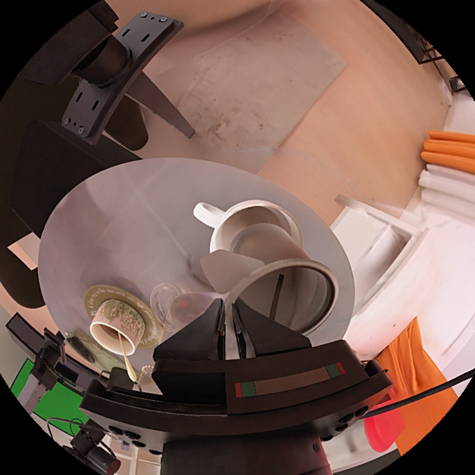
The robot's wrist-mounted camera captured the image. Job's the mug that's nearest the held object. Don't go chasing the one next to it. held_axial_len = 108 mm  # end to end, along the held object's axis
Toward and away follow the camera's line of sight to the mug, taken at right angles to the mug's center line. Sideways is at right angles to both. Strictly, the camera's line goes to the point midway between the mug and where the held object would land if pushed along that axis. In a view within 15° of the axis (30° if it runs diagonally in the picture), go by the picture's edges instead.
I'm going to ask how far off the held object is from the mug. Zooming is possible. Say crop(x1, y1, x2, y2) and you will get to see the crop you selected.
crop(140, 200, 370, 430)
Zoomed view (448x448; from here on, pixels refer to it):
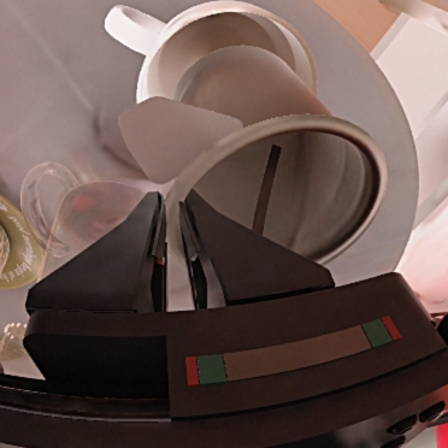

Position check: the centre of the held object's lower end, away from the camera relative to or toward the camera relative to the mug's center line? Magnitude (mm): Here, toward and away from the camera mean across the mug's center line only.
4.3 mm away

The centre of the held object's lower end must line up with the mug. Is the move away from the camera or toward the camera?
toward
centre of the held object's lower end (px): (236, 107)
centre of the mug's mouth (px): (231, 99)
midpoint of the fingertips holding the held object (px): (173, 207)
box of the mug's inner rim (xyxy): [142, 12, 313, 170]
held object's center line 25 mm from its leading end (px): (246, 132)
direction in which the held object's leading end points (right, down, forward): [-0.08, -0.39, 0.92]
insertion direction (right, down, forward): [-0.08, -0.38, 0.92]
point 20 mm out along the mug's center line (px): (238, 116)
